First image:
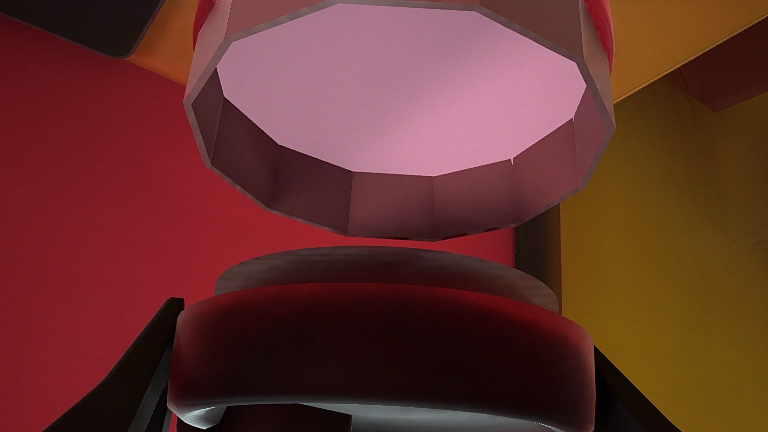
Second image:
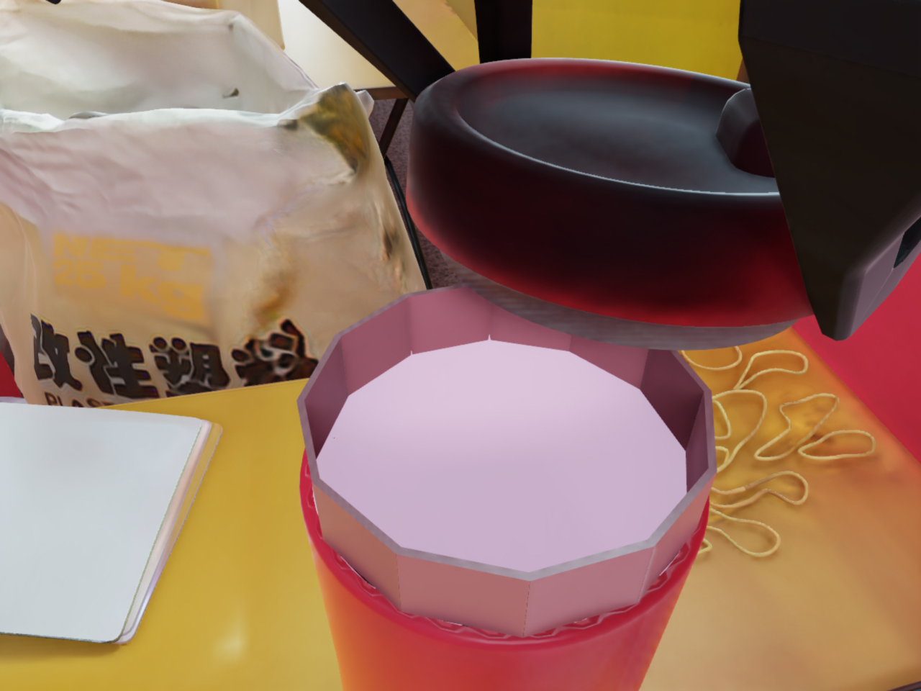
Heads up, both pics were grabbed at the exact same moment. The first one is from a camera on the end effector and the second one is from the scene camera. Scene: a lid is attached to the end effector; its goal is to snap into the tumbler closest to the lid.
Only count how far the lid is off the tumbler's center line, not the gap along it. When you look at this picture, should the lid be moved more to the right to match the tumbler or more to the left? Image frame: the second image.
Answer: left
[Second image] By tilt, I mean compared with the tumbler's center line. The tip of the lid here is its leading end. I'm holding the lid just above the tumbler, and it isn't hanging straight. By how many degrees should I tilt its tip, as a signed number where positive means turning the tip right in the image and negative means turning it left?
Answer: 4°
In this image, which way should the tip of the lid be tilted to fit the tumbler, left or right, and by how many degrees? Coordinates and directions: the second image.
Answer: Right, 4 degrees
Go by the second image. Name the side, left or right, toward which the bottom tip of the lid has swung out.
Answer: left
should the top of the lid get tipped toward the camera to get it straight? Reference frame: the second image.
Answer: yes
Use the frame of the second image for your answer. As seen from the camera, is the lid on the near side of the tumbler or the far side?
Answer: far
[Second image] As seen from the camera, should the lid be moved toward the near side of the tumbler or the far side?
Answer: near
